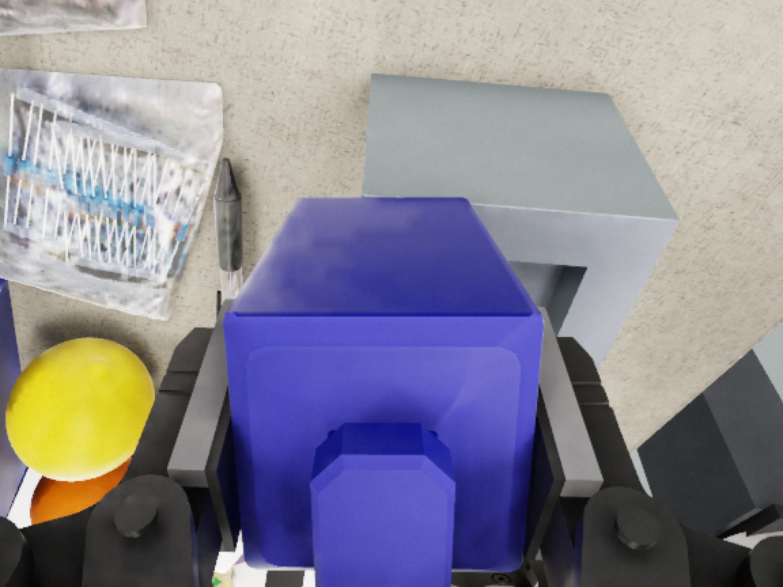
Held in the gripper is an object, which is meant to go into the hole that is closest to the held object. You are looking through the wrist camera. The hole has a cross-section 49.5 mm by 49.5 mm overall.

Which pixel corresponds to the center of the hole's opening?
[488, 315]
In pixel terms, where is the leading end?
[382, 277]
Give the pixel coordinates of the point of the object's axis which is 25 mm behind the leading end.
[382, 313]
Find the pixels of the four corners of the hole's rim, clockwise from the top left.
[423, 253], [588, 265], [543, 368], [404, 358]
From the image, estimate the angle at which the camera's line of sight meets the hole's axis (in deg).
48
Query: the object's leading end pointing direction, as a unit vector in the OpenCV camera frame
[0.02, -0.31, 0.95]
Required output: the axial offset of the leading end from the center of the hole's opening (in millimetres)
16.1
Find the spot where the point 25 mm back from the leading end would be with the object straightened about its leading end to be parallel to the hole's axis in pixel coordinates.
[380, 349]
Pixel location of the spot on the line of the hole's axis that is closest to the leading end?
[494, 354]
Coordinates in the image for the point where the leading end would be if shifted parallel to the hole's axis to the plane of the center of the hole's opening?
[383, 239]
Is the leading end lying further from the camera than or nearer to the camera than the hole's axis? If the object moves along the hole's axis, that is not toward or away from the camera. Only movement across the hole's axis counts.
Nearer
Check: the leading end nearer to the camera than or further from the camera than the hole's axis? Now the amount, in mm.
36.0 mm nearer
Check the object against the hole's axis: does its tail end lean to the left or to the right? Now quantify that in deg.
4° right
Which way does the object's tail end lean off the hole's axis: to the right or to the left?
Right
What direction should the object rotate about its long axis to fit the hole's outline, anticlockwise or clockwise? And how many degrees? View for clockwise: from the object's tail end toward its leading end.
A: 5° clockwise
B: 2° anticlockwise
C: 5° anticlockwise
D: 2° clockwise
A
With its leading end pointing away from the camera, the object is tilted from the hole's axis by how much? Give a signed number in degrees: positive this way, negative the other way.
24
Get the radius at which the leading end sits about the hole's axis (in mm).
47.0
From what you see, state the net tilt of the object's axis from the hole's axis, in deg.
24
